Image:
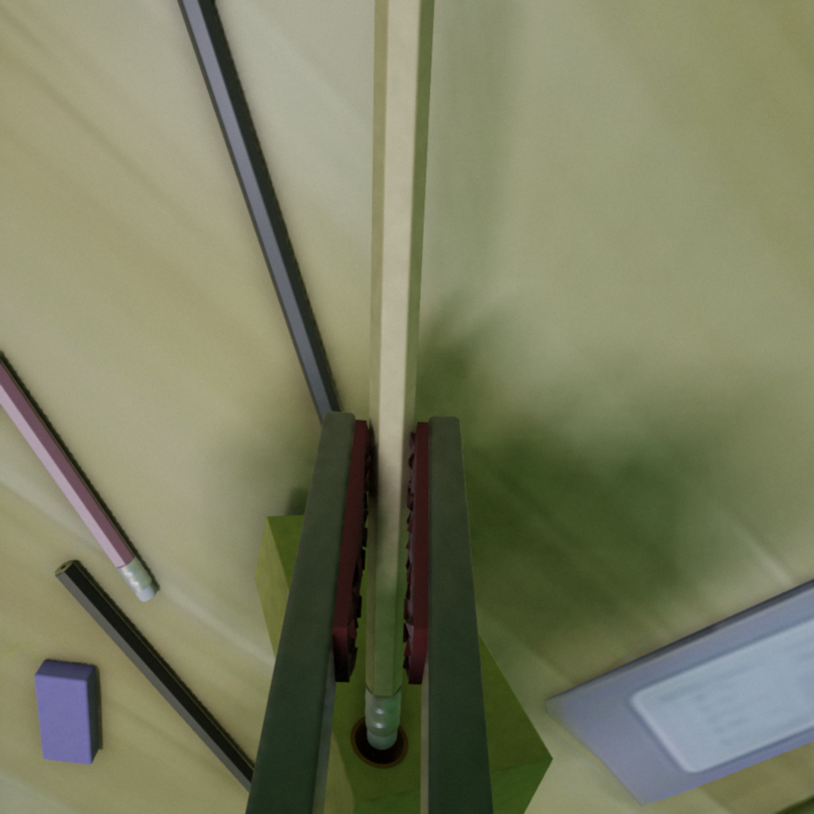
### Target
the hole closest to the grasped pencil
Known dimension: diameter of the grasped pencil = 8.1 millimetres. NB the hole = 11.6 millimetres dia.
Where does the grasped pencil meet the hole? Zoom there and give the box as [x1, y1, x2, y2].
[350, 640, 510, 800]
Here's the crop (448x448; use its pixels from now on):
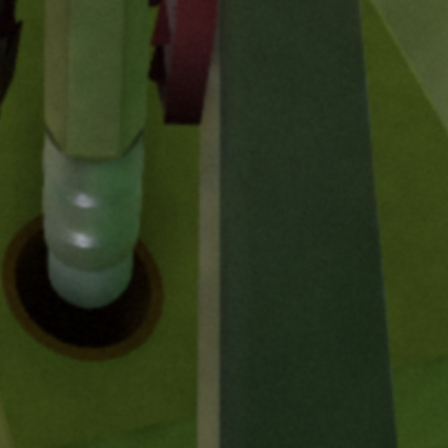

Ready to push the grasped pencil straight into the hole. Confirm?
Not yet. Swing the grasped pencil's rear end 12° right and 3° away from the camera, pivoting on its leading end. Then slide it straight in.
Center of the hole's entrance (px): [83, 282]
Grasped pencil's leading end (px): [89, 275]
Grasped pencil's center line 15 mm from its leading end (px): [93, 148]
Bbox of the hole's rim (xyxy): [14, 220, 151, 348]
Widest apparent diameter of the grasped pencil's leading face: 84 px
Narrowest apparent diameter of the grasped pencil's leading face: 75 px
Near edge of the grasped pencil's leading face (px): [77, 311]
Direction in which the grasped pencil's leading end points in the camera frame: [-0.04, 0.89, 0.45]
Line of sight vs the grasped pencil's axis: 37°
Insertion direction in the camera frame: [-0.24, 0.87, 0.43]

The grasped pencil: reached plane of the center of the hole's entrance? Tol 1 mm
Yes
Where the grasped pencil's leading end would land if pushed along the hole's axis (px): [87, 280]
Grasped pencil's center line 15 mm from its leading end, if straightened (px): [132, 152]
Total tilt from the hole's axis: 12°
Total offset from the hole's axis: 0 mm
